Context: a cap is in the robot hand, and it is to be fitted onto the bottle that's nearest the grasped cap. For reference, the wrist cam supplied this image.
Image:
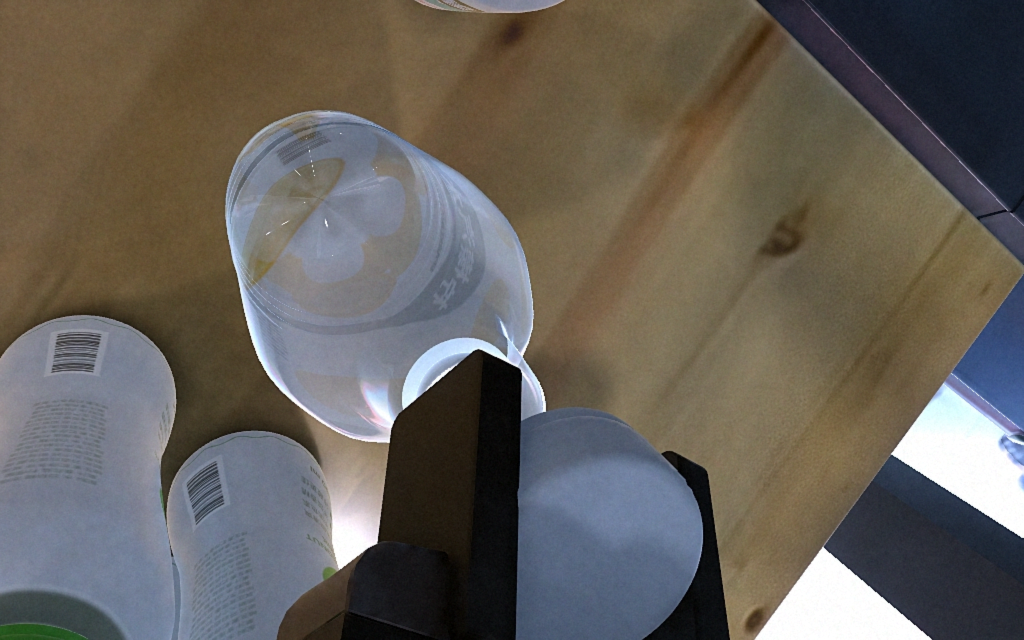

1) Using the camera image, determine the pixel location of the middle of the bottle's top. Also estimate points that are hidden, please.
(479, 419)
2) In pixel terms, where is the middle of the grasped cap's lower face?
(557, 507)
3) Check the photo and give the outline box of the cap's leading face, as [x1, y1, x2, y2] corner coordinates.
[451, 405, 655, 603]
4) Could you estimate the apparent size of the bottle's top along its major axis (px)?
144
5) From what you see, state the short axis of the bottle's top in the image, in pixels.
123
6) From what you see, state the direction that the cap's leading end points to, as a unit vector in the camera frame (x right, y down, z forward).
[-0.33, -0.29, 0.90]
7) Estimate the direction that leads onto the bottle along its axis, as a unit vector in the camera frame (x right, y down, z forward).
[-0.32, -0.31, 0.89]
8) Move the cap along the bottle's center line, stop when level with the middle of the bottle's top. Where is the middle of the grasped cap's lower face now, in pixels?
(481, 406)
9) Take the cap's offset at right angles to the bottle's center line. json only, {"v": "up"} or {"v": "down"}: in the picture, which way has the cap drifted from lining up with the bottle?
{"v": "up"}
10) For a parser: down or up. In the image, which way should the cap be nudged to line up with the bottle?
down
